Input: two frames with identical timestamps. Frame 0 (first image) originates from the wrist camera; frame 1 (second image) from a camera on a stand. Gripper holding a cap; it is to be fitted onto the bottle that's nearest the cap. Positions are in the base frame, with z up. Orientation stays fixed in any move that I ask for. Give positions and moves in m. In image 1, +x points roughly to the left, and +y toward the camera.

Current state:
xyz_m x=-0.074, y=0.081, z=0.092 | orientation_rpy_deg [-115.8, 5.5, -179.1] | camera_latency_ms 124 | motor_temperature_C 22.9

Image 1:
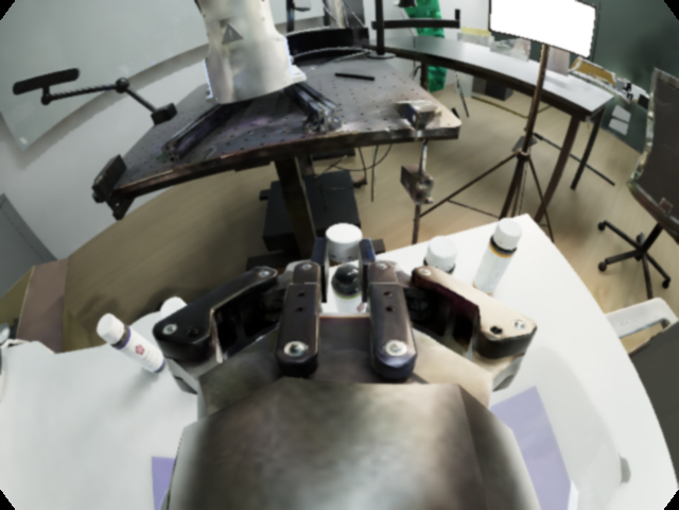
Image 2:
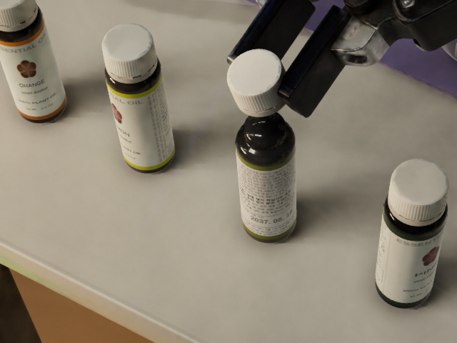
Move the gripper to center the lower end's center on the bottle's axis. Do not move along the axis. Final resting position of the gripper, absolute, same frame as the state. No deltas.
x=-0.074, y=0.081, z=0.092
